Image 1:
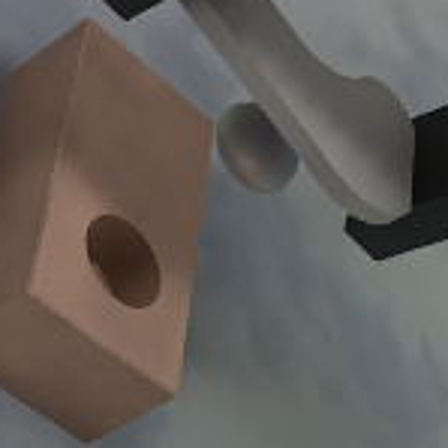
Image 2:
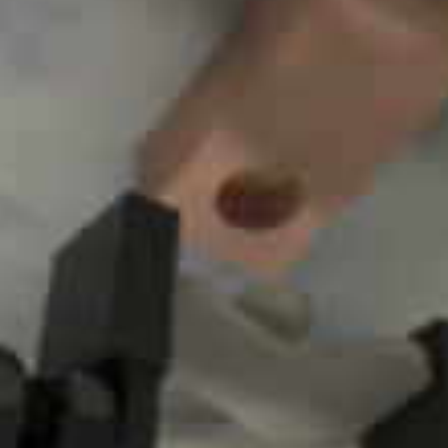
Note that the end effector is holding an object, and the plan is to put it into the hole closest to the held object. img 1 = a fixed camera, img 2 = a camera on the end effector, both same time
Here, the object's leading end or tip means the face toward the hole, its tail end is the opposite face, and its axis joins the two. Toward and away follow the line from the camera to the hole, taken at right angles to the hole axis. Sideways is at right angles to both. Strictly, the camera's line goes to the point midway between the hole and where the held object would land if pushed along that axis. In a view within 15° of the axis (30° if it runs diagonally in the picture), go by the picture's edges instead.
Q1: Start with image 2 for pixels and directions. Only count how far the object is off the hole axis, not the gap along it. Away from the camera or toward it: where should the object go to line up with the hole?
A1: Away from it
